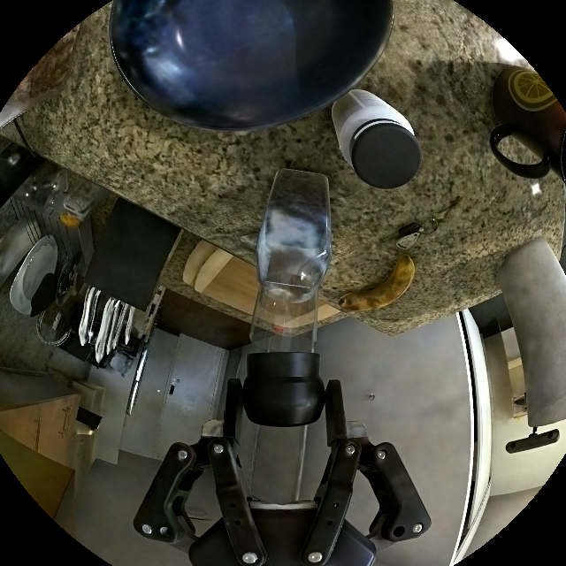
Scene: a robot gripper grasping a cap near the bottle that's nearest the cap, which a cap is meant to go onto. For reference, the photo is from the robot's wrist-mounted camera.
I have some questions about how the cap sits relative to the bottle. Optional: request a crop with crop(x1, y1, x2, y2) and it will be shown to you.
crop(200, 310, 350, 460)
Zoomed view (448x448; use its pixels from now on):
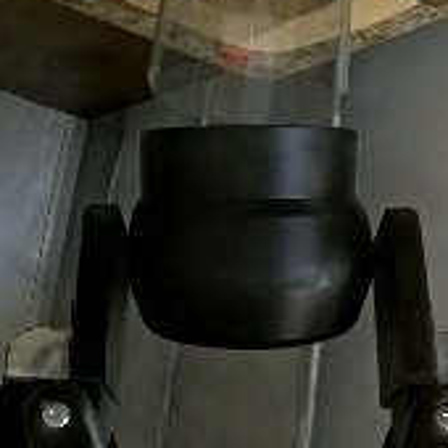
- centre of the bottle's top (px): (245, 99)
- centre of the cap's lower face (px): (249, 135)
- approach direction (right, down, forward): [0.11, -0.83, 0.55]
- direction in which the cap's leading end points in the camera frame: [0.00, -0.92, 0.39]
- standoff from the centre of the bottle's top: 7.7 mm
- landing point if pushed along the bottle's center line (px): (253, 101)
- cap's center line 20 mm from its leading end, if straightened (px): (238, 226)
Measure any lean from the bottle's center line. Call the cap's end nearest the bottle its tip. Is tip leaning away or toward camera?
toward
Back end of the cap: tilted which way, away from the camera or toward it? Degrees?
Away from the camera, 11°
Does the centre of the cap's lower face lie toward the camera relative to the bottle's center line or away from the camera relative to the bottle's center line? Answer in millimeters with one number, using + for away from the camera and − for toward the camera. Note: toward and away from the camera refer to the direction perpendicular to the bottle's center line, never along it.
0.7
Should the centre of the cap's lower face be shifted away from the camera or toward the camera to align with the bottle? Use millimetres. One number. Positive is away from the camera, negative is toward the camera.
-0.7
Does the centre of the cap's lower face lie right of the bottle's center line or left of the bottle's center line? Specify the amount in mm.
1.8 mm right
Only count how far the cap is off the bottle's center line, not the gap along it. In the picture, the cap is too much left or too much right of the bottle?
Too much right
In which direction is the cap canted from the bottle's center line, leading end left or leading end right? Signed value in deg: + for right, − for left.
-7
